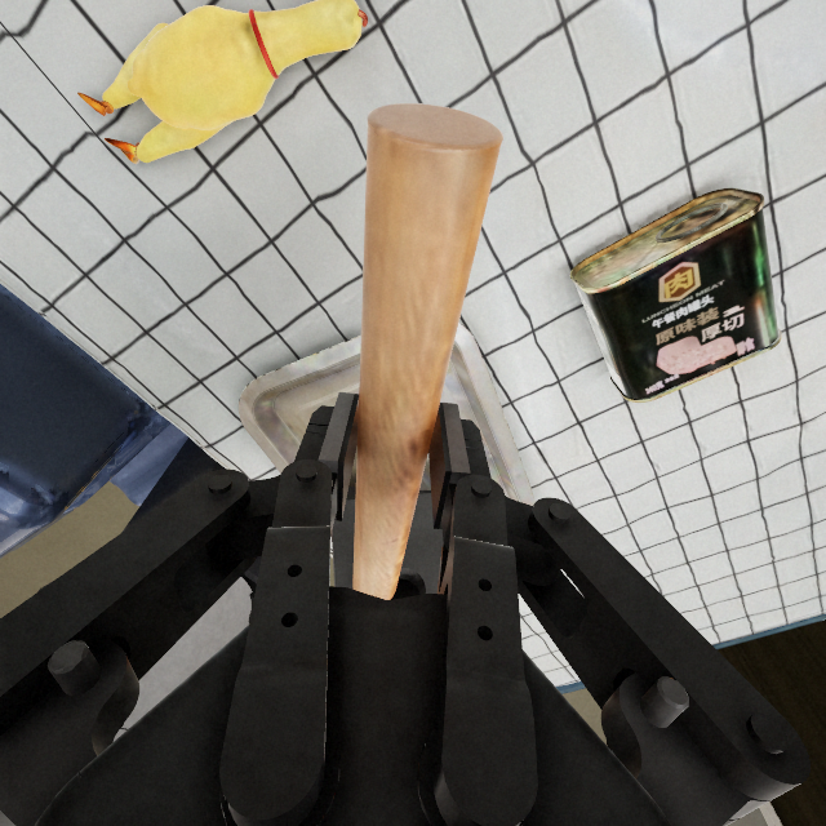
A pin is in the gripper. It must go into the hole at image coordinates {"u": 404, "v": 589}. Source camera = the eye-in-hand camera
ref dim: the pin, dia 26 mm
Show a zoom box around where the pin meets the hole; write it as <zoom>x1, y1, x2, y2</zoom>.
<zoom>250, 460, 440, 650</zoom>
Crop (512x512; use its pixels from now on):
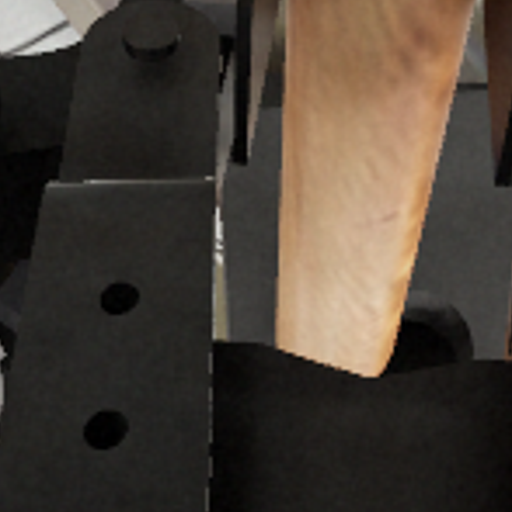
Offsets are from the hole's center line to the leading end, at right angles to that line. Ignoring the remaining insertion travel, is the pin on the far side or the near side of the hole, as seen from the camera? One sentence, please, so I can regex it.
It is on the near side.
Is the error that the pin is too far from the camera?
No
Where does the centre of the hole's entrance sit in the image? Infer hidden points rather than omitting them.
(415, 347)
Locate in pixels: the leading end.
(336, 333)
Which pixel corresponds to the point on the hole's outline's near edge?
(400, 407)
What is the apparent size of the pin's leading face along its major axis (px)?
120 px
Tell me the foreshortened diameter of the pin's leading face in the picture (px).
117 px
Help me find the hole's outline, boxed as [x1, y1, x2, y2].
[357, 290, 473, 409]
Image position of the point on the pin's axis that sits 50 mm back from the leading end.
(348, 239)
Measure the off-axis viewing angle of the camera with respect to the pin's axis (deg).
19°
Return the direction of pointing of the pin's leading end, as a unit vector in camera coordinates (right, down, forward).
[-0.11, 0.66, 0.75]
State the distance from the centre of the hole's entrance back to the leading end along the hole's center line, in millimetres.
14.0 mm
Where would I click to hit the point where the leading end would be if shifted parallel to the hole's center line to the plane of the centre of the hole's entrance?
(331, 355)
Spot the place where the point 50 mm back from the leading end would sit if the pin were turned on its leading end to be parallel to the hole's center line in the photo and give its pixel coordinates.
(354, 237)
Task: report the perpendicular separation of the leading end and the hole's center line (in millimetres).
19.5 mm
